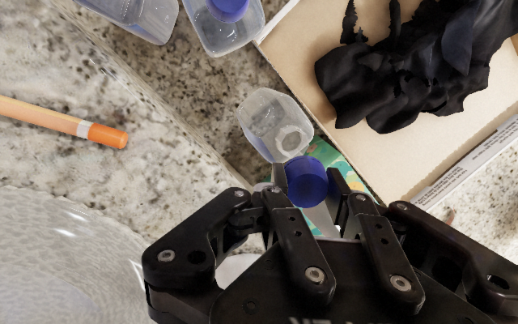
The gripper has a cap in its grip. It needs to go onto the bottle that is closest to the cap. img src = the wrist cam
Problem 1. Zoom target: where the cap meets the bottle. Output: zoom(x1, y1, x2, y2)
zoom(220, 90, 340, 210)
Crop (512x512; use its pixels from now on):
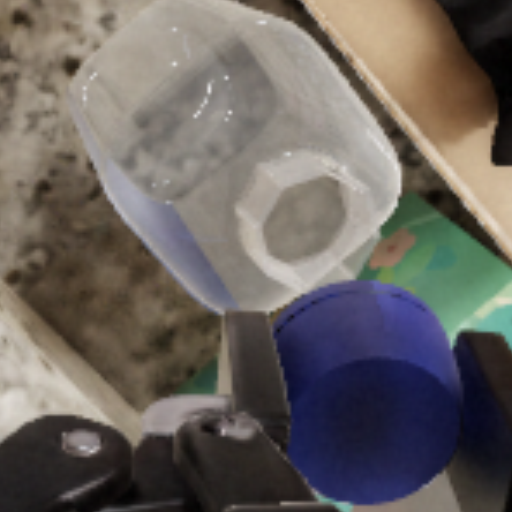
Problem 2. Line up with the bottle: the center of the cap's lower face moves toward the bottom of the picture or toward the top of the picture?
Up
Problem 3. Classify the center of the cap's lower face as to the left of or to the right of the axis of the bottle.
Left
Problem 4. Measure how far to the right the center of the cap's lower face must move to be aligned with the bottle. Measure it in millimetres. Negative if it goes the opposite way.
+6
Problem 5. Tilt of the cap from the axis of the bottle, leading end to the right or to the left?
Right
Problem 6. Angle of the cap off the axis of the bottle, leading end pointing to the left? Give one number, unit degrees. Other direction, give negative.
-10
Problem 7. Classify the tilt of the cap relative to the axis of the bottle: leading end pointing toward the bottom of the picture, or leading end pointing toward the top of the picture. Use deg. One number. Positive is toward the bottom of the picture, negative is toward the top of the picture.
-5
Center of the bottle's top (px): (317, 232)
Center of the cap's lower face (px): (352, 365)
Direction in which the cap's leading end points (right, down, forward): [0.02, -0.41, 0.91]
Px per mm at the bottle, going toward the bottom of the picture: 5.0
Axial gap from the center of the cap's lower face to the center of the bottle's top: 39 mm
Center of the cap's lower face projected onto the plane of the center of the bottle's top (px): (287, 292)
